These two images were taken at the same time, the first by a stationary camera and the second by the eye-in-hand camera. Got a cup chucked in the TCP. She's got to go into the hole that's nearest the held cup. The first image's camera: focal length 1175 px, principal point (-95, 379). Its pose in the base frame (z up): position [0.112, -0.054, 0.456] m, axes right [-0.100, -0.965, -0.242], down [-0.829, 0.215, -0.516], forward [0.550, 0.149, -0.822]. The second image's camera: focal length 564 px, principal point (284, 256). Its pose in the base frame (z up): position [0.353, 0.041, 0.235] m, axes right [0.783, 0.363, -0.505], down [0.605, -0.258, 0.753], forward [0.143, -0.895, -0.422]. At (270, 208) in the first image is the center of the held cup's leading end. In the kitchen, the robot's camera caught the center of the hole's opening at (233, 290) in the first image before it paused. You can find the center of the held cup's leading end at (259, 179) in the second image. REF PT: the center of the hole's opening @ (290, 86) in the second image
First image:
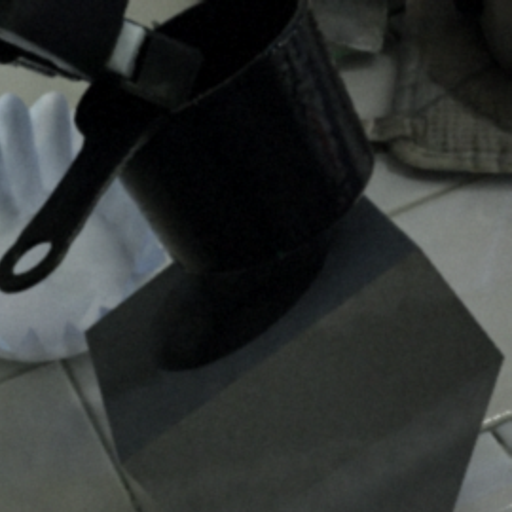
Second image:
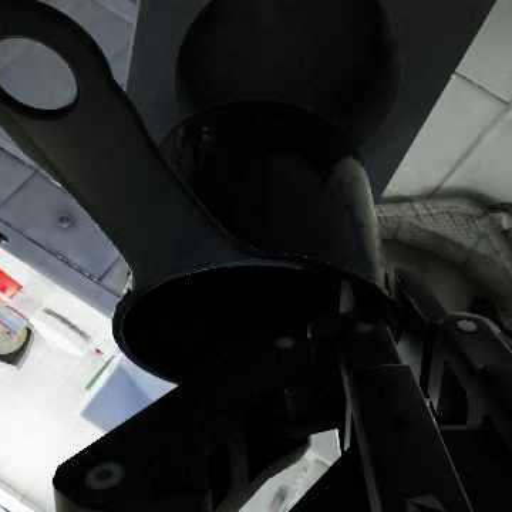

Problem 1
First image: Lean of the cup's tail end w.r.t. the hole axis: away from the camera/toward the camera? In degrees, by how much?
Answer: Toward, 4°
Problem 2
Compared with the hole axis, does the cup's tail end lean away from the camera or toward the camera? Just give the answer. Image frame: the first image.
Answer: Toward
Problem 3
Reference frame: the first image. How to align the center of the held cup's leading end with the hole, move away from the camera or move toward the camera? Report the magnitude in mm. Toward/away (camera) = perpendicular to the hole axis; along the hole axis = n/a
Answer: Away, 5.1 mm
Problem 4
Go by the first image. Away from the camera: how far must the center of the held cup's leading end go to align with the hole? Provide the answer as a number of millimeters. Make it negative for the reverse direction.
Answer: 5.1
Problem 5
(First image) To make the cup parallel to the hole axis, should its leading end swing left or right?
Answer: Right
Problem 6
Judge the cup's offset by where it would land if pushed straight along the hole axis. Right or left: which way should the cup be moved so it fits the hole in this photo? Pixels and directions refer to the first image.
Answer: left
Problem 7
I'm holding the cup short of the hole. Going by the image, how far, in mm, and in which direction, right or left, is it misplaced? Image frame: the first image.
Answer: 25.9 mm, right
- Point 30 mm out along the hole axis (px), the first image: (180, 228)
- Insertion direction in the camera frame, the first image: [0.68, 0.66, 0.32]
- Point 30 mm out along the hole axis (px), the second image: (304, 140)
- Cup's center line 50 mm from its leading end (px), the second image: (258, 308)
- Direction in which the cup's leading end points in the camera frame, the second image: [-0.02, -0.81, 0.59]
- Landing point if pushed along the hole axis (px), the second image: (254, 148)
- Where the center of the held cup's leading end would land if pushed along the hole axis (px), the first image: (301, 245)
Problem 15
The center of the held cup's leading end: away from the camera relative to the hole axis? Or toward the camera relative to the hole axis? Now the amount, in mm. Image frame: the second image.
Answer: Away, 21.1 mm
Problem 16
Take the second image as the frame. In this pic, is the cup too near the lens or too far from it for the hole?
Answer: Too far
